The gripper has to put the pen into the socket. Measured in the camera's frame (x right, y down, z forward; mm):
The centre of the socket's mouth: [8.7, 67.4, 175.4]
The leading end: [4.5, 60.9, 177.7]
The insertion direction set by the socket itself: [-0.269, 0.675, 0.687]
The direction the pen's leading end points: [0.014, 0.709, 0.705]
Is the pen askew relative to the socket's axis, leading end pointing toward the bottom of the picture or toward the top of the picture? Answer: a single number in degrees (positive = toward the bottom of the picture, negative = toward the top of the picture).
1
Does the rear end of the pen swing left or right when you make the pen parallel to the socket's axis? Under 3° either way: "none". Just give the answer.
Right
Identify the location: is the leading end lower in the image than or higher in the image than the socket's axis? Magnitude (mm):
Higher, 6.2 mm
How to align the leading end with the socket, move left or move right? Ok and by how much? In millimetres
Right, 4.8 mm
